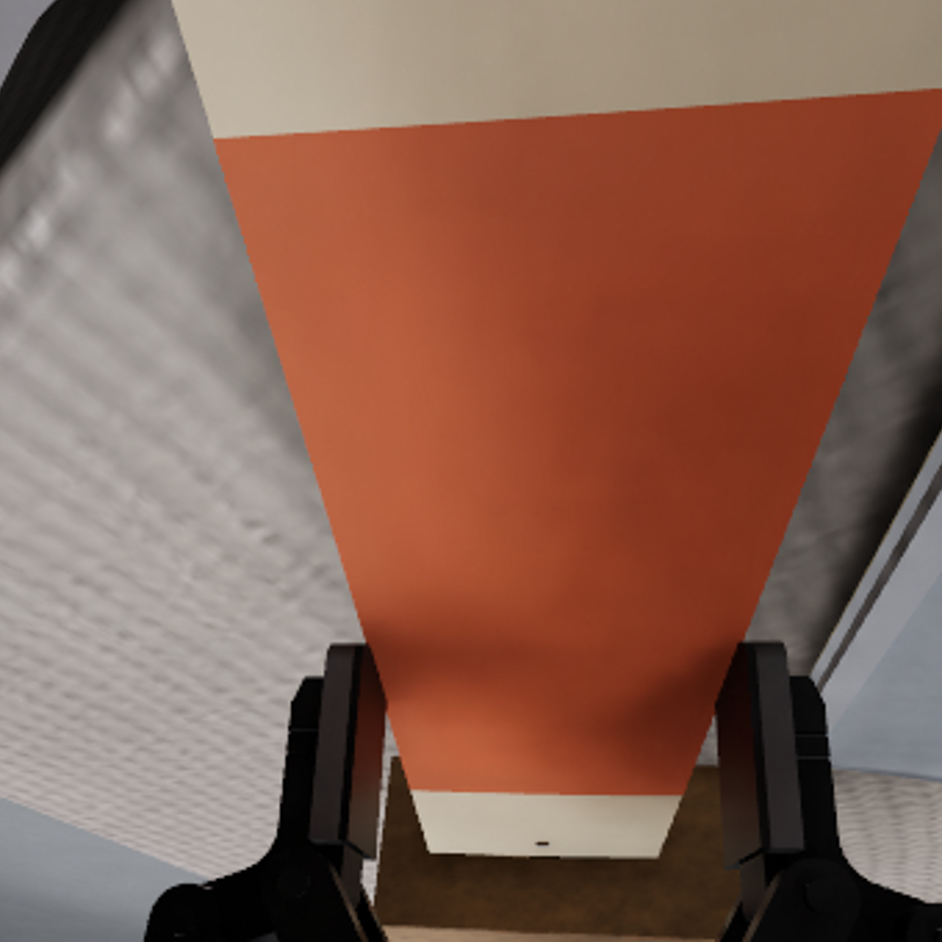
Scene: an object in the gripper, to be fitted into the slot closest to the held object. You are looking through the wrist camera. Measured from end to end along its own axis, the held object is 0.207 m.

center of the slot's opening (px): (541,853)
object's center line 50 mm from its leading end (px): (544,768)
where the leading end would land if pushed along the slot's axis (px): (539,875)

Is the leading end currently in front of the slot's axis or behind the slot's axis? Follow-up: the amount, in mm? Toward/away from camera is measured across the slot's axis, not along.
in front, 7.6 mm

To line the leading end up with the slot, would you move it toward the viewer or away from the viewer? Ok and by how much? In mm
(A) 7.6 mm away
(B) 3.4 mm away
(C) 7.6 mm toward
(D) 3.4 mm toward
A

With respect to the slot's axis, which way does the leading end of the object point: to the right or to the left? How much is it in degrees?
right, 2°

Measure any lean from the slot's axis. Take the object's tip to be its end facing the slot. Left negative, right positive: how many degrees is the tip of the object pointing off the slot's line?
2°

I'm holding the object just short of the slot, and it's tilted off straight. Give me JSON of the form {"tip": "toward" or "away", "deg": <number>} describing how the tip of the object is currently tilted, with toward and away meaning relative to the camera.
{"tip": "toward", "deg": 2}

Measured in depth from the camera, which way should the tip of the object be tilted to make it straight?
Away from the camera
